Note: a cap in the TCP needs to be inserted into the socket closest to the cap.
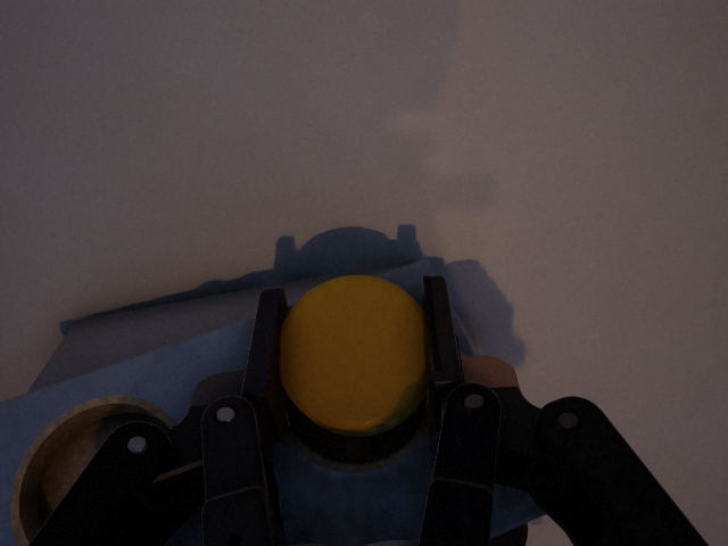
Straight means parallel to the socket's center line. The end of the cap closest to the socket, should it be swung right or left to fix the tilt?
It should be swung left.
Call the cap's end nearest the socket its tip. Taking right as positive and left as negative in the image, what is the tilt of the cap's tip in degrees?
4°
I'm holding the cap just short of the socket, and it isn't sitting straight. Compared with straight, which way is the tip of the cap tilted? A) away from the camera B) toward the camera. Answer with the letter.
A
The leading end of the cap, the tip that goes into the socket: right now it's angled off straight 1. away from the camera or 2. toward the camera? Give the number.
1
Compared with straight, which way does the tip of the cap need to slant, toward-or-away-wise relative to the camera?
Toward the camera
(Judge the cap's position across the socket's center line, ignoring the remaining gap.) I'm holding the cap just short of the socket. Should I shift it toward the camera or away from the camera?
I should shift it toward the camera.
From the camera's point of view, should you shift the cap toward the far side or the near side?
The near side
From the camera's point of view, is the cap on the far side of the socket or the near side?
The far side
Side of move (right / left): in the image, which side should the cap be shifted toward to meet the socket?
Left
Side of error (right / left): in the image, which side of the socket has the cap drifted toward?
Right
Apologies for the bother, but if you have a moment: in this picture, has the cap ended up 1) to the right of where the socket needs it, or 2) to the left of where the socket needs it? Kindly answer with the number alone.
1
